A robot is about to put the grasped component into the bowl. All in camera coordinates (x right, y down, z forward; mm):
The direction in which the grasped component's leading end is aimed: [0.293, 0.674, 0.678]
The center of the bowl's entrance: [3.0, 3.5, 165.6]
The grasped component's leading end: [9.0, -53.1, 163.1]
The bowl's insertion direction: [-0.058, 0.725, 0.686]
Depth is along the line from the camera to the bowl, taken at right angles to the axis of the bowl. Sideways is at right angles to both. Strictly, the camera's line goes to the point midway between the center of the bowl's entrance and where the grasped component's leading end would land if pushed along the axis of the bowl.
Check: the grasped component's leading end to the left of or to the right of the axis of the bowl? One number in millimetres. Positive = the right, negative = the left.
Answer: 0.4

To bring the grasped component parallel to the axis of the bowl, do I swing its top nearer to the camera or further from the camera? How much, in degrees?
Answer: Further, 3.5 degrees

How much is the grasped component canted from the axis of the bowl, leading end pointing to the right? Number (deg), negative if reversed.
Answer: 20.1

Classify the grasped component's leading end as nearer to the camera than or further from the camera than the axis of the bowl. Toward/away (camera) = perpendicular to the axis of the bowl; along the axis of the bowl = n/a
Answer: Further
